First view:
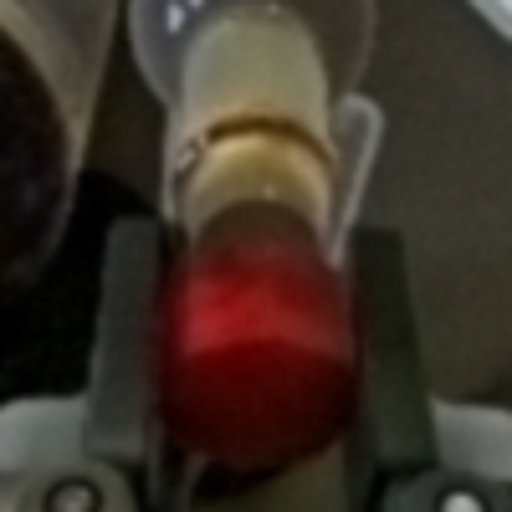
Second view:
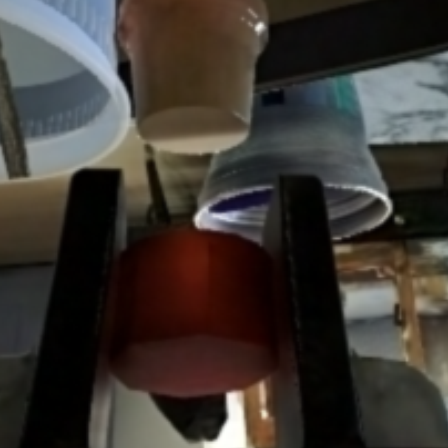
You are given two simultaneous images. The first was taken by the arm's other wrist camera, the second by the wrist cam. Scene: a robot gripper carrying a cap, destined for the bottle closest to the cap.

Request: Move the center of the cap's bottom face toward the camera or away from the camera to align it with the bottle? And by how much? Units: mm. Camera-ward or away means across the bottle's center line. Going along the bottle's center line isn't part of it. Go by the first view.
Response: away, 4.7 mm
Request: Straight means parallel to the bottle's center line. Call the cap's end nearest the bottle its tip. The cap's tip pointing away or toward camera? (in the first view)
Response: toward
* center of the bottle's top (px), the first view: [256, 254]
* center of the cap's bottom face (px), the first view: [256, 313]
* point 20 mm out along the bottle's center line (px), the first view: [258, 339]
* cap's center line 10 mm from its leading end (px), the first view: [257, 377]
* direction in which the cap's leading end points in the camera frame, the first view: [0.01, -0.71, 0.70]
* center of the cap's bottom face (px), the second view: [194, 270]
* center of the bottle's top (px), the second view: [193, 132]
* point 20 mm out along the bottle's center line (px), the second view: [192, 256]
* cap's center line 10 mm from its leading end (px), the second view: [193, 335]
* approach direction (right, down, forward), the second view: [-0.03, -0.88, 0.48]
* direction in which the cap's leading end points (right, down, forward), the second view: [-0.04, -0.74, 0.67]
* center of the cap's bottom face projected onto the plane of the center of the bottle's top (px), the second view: [195, 144]
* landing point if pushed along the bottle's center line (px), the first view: [254, 225]
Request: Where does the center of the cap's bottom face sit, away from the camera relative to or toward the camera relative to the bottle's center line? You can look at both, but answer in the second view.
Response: away
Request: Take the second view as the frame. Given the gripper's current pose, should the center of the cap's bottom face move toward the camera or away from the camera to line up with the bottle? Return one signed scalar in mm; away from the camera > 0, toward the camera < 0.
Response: -4.7
